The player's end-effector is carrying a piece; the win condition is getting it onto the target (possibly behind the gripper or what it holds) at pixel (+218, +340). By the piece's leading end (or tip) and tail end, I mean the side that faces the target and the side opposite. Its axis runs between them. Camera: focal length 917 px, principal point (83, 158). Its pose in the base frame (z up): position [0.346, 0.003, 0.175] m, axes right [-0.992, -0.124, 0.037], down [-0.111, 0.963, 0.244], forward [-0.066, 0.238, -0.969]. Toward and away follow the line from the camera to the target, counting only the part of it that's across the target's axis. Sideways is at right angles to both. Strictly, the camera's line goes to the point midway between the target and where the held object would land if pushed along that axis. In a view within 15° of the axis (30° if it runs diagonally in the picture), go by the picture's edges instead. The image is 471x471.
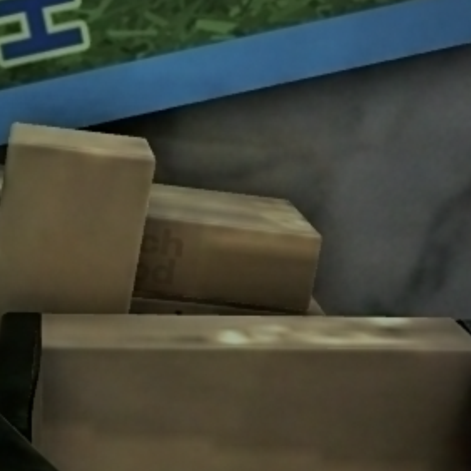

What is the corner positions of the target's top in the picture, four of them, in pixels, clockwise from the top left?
(117, 294), (330, 316), (316, 385), (106, 365)

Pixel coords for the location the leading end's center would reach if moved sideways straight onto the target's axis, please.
(235, 383)

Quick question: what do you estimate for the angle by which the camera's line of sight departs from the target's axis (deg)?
27°

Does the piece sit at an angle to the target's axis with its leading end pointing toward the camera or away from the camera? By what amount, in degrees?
Away, 4°

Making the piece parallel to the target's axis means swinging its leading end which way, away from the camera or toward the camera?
Toward

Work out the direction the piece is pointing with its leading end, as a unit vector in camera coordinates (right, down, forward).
[-0.01, -0.17, 0.99]

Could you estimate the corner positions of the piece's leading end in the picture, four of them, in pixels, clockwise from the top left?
(21, 311), (452, 316), (440, 450), (21, 447)

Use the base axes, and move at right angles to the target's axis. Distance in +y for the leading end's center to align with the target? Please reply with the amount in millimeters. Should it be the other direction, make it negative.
0

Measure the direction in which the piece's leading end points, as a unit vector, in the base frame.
[-0.04, 0.07, -1.00]

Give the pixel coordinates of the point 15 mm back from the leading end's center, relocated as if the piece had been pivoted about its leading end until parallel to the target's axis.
(252, 427)

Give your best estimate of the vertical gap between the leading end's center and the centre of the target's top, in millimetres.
17 mm

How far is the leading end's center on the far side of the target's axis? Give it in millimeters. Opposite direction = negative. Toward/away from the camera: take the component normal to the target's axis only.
0

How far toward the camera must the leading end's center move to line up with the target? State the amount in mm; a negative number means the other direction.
0

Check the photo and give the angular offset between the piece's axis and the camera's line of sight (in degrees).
25°

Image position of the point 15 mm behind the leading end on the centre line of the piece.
(250, 420)

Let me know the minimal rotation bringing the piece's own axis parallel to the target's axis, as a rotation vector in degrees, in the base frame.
[-4, -2, 0]

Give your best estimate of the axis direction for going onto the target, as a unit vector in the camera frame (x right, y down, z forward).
[-0.04, -0.24, 0.97]

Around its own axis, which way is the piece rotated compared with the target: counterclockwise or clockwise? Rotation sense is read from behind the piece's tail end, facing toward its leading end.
Counterclockwise

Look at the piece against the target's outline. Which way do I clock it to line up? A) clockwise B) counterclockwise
A

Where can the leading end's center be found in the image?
(234, 382)
